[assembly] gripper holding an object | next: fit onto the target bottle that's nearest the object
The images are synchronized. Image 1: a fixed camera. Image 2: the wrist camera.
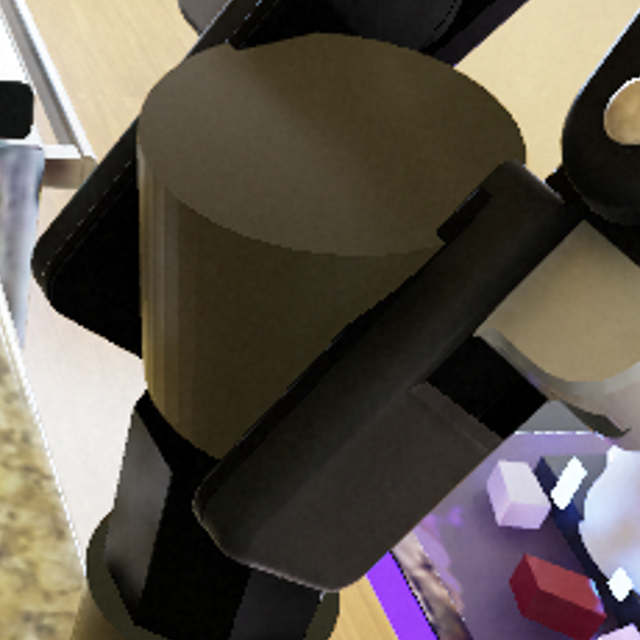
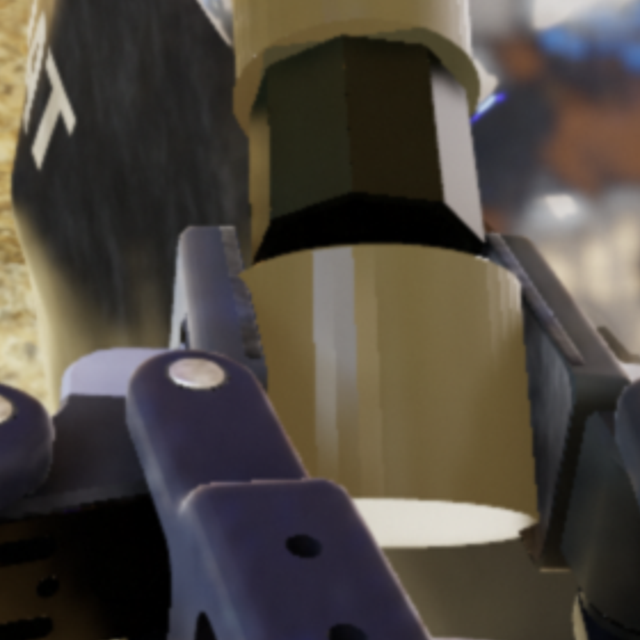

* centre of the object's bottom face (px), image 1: [302, 365]
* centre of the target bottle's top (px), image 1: [262, 426]
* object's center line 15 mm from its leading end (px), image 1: [319, 240]
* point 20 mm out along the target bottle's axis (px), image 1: [316, 255]
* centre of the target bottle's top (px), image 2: [366, 255]
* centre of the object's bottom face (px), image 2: [369, 290]
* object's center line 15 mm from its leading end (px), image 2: [375, 424]
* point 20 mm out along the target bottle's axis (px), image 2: [377, 414]
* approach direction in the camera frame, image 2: [0.05, -0.82, 0.58]
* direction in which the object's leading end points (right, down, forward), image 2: [0.04, -0.92, 0.39]
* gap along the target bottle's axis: 6.6 mm
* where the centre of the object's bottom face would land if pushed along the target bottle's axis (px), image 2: [366, 239]
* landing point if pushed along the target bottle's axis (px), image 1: [285, 417]
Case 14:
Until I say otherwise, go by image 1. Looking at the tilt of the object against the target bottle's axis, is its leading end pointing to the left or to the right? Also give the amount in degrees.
8° right
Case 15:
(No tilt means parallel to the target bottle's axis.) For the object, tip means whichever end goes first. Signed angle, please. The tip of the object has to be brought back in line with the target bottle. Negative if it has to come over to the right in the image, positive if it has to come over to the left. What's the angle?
8°
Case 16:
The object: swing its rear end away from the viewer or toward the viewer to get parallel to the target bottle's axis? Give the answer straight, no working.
away
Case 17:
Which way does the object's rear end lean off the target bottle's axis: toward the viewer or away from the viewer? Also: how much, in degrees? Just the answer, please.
9° toward
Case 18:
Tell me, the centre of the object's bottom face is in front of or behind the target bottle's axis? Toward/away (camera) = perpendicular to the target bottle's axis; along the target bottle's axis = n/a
behind
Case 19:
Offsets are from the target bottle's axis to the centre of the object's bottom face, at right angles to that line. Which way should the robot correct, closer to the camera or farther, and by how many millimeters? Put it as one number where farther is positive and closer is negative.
-2.8 mm
